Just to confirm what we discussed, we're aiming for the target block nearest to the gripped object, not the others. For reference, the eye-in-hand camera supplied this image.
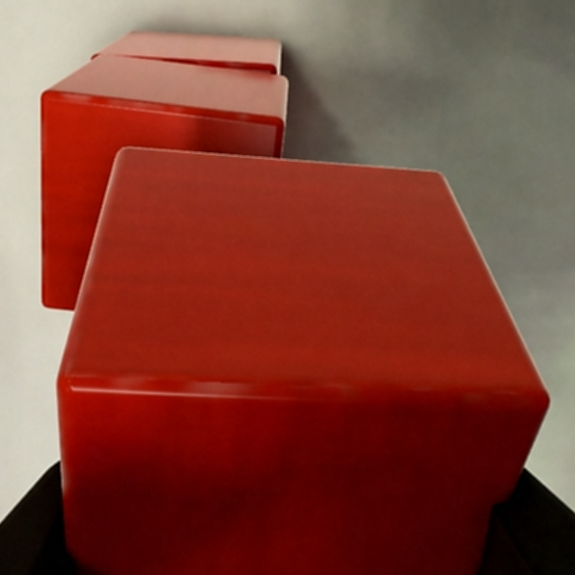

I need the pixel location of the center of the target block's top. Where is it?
(156, 219)

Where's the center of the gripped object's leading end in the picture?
(268, 286)

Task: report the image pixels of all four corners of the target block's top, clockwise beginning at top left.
(37, 89), (286, 118), (261, 335), (38, 311)

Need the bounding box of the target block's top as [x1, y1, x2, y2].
[37, 89, 286, 335]

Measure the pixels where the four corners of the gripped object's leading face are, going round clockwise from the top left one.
(116, 141), (446, 167), (385, 398), (116, 388)

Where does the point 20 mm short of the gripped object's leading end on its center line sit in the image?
(278, 431)

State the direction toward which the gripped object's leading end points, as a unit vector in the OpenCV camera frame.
[-0.07, -0.55, 0.83]

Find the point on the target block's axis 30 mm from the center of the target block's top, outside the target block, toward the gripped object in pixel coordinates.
(103, 329)

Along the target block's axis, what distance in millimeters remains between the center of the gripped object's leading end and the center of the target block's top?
22.8 mm

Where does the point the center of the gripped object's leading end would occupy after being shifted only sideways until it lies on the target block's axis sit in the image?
(119, 296)

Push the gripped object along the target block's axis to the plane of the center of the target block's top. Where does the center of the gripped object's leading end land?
(274, 211)

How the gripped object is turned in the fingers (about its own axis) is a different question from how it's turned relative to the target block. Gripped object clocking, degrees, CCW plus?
-9°

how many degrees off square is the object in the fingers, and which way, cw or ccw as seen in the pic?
9° cw

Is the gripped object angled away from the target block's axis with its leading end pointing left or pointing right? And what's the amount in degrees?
8° left

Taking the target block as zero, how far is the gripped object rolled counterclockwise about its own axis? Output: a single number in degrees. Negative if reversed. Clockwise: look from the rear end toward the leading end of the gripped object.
0

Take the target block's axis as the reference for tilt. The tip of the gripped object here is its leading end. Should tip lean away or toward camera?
away

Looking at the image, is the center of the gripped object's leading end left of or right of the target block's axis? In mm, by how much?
14.9 mm right

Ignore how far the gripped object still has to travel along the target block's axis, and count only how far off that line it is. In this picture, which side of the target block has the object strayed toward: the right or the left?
It has strayed toward the right.

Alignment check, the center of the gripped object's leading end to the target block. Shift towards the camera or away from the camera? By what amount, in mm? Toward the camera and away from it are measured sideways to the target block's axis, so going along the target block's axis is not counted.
5.8 mm away

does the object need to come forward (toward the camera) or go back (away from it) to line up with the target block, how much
back, 5.8 mm
